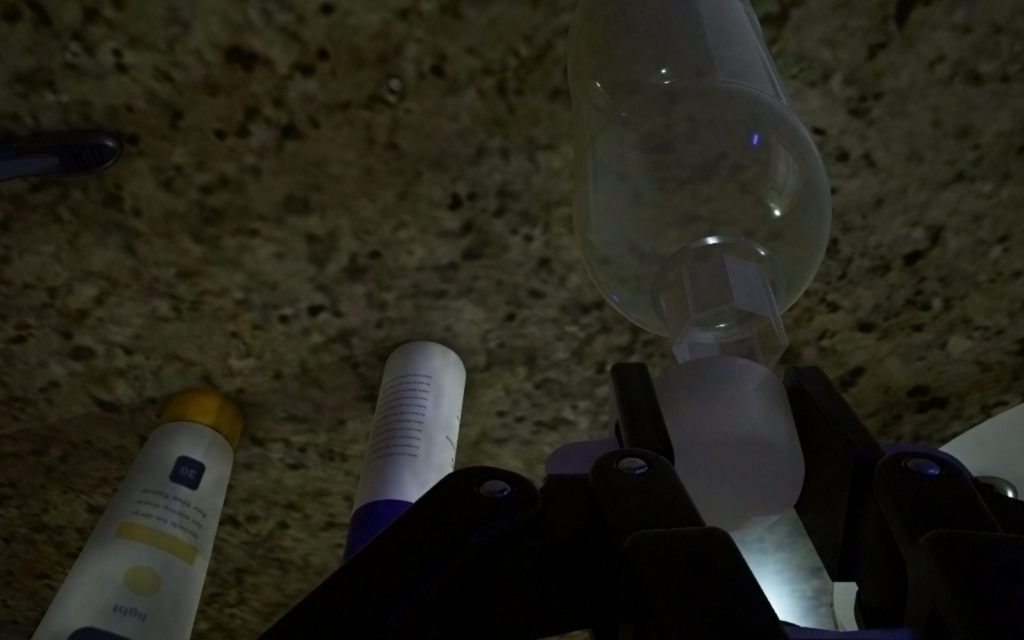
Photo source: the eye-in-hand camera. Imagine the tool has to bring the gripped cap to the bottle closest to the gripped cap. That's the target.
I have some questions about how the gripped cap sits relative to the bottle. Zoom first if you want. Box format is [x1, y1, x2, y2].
[560, 260, 830, 530]
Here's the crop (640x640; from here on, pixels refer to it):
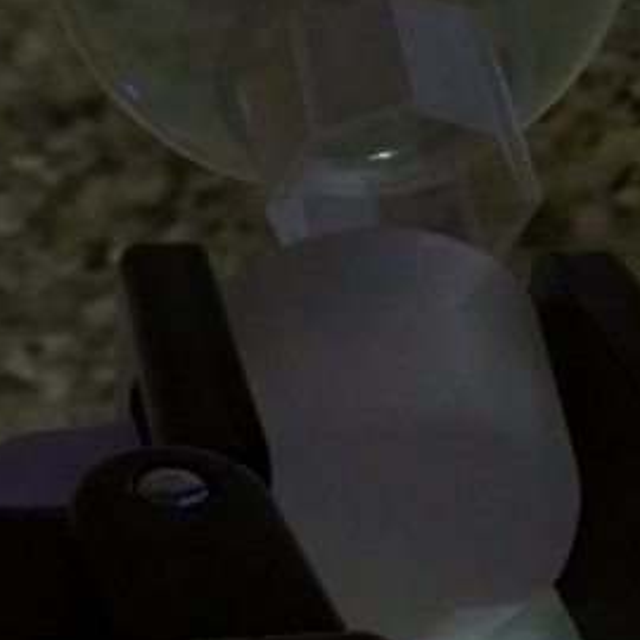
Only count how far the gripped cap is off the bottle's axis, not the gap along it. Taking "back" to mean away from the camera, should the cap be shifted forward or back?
forward
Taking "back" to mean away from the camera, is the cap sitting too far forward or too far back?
too far back
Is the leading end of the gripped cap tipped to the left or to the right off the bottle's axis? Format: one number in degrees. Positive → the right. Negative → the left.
0.5
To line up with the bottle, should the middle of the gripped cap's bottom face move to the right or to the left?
Right
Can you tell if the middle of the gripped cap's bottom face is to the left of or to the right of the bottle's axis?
Left
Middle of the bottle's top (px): (403, 206)
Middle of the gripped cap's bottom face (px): (360, 359)
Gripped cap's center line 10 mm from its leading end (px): (377, 452)
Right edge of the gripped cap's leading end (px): (541, 325)
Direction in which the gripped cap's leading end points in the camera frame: [0.04, -0.62, 0.78]
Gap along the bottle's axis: 15.0 mm
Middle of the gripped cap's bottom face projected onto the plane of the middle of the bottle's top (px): (334, 232)
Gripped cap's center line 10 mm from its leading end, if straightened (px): (379, 453)
